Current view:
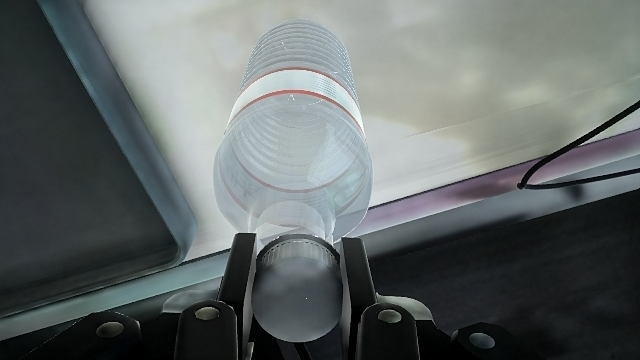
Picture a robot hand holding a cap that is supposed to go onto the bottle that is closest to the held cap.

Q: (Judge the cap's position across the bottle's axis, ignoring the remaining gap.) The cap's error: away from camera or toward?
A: Away from the camera.
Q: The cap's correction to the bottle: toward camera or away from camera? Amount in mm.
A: Toward camera, 2.2 mm.
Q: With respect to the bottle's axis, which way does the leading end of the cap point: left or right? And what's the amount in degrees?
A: 0.3 degrees left
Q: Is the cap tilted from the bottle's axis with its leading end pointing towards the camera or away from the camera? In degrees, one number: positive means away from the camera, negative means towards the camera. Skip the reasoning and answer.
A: +13.0
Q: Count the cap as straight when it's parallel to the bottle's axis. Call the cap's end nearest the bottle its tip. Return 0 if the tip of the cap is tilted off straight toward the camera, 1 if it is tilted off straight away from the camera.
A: 1
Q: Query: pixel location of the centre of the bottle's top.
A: [289, 254]
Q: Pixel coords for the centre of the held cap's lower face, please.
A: [298, 275]
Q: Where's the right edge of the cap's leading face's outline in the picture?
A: [344, 277]
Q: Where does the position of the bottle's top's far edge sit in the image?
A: [288, 283]
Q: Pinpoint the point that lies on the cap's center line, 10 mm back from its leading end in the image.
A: [298, 291]
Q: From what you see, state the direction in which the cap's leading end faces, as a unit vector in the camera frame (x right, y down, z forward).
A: [-0.03, -0.27, 0.96]
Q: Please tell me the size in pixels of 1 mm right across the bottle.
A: 3.3
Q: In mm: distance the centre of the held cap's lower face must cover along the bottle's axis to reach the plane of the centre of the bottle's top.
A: 6.9 mm
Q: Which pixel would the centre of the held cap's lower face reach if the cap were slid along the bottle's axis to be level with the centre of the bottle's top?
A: [299, 261]
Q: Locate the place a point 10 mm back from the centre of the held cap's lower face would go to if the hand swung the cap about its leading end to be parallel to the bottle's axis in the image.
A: [297, 298]
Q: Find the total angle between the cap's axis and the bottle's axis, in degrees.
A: 13.0
